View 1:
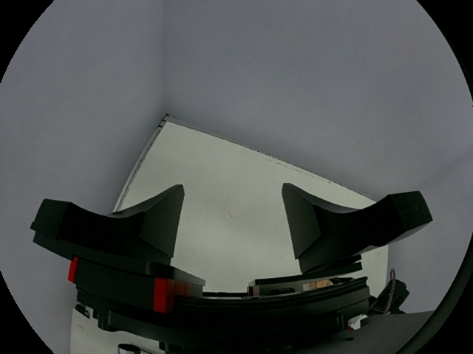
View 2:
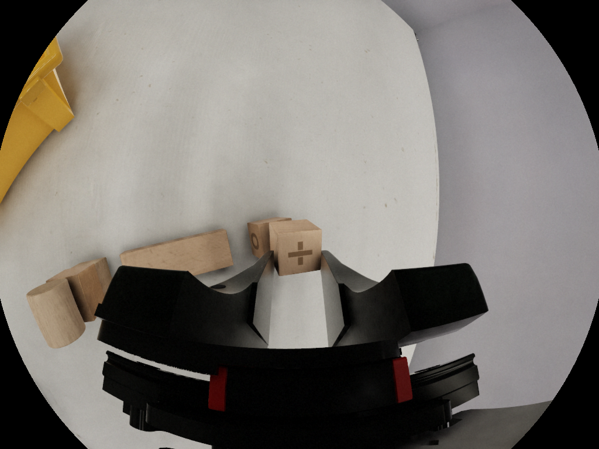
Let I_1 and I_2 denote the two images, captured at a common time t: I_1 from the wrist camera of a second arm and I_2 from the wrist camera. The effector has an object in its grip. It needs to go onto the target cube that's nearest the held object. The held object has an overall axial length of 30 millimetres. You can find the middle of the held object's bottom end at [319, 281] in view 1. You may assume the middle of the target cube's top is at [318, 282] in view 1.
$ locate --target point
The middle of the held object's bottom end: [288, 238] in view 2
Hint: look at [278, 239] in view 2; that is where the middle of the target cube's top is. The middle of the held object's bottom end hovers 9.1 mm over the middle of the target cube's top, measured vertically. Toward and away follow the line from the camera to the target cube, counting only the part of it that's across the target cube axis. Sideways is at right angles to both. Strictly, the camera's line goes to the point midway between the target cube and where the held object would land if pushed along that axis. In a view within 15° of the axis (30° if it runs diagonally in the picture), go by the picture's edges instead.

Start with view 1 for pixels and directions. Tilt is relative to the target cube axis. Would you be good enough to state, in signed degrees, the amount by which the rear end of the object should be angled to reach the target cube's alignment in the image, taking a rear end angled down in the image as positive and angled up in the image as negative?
-12°

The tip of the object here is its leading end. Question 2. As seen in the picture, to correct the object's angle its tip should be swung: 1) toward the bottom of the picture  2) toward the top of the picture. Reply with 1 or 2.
1

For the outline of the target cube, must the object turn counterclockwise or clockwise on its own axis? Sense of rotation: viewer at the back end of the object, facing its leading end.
counterclockwise

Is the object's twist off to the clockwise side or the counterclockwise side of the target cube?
clockwise

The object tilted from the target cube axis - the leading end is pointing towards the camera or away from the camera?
towards

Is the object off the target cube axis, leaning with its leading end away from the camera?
no

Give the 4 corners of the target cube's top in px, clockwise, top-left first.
[314, 278], [321, 277], [321, 286], [314, 287]

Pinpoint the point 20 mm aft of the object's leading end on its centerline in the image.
[324, 283]

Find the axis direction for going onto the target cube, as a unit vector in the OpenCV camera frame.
[-0.24, 0.41, 0.88]

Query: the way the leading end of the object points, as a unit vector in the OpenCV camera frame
[-0.37, 0.14, 0.92]

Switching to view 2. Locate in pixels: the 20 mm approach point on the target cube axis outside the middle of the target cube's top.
[290, 242]

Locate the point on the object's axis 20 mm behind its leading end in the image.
[296, 248]

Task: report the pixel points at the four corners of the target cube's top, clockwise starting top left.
[257, 224], [292, 217], [297, 252], [264, 262]

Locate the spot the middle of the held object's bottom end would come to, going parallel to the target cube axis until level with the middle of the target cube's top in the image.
[283, 237]

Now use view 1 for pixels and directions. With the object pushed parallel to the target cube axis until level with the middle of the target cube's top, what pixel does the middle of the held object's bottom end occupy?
[318, 281]
